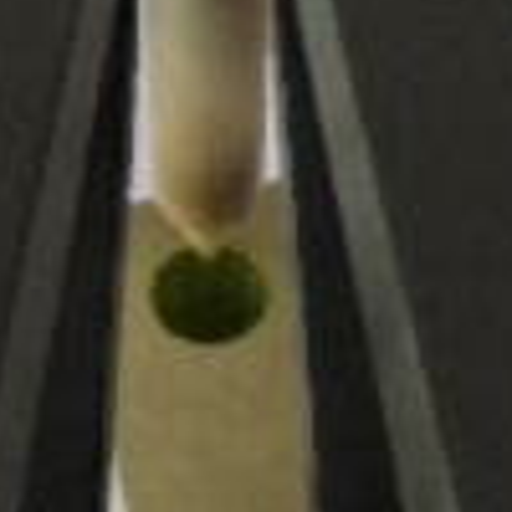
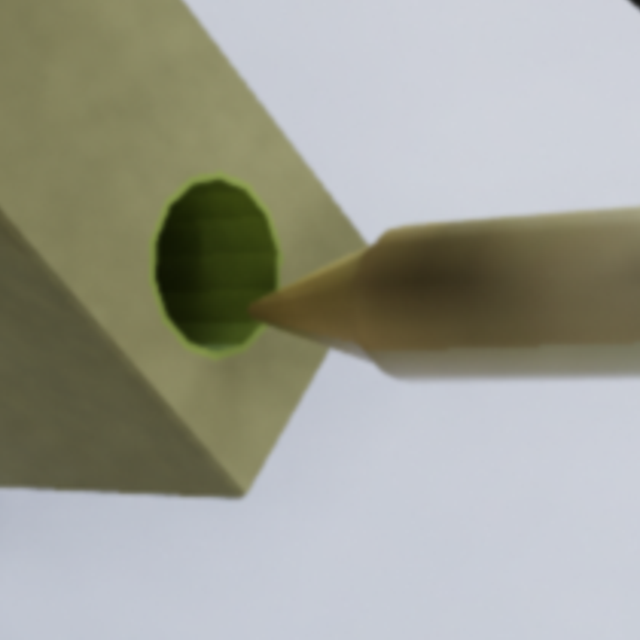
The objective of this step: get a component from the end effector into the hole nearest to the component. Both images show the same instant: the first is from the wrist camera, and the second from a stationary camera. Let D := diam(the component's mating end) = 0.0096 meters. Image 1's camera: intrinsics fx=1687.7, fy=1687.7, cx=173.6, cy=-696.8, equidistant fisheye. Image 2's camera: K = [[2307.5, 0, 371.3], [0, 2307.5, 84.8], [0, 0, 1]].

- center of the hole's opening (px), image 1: [209, 293]
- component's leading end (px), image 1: [208, 254]
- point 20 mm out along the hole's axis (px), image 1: [208, 184]
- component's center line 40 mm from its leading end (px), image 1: [206, 9]
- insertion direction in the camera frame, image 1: [0.02, 0.88, 0.48]
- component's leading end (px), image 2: [254, 311]
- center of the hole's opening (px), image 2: [217, 265]
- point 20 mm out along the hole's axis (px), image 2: [460, 253]
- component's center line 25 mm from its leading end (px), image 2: [563, 295]
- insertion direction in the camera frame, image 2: [-0.75, 0.08, 0.66]
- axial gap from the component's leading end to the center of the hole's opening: 0.7 mm
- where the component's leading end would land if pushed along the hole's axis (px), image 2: [246, 311]
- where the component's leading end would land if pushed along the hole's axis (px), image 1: [208, 258]
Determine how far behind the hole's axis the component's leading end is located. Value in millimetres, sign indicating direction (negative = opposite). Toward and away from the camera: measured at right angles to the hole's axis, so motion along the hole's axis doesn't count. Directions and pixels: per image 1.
3.9
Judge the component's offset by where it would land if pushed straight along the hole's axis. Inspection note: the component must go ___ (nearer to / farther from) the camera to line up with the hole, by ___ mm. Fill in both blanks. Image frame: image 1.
Nearer to, 3.9 mm
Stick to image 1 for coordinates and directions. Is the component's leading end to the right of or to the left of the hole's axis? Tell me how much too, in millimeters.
left, 0.1 mm
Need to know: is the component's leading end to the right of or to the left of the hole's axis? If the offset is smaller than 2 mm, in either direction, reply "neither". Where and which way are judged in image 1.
neither
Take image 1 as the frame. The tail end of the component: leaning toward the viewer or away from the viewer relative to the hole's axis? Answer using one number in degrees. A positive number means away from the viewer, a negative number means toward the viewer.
-1
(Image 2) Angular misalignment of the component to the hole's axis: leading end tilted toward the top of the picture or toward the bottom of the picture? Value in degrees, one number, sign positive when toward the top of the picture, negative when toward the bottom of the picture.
-1
